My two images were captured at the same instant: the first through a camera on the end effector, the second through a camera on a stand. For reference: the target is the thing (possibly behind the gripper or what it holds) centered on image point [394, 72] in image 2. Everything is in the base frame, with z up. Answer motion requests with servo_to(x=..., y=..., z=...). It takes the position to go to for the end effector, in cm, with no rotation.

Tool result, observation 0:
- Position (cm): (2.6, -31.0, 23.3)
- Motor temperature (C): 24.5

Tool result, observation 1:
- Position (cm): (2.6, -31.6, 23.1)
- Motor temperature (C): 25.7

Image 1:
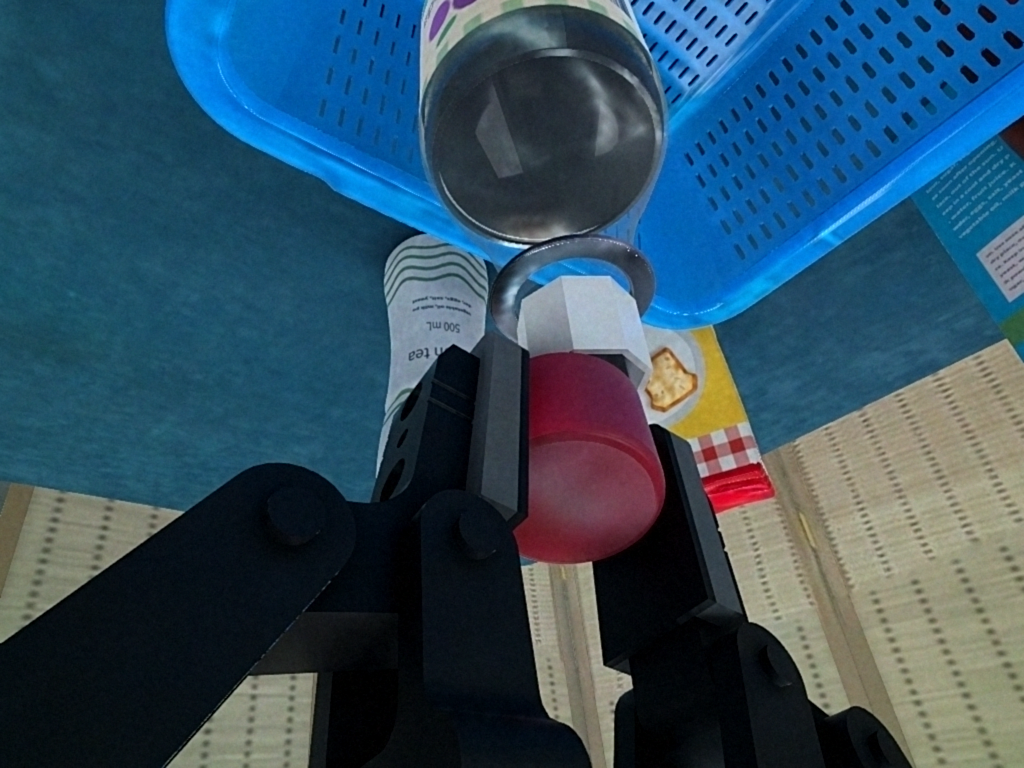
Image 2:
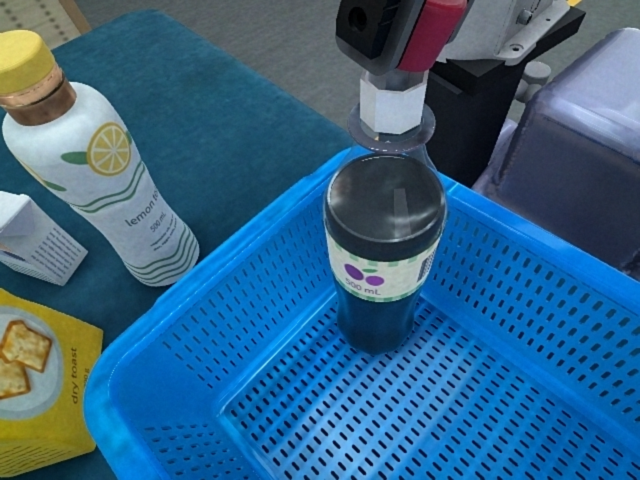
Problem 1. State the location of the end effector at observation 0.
(2.6, -31.0, 23.3)
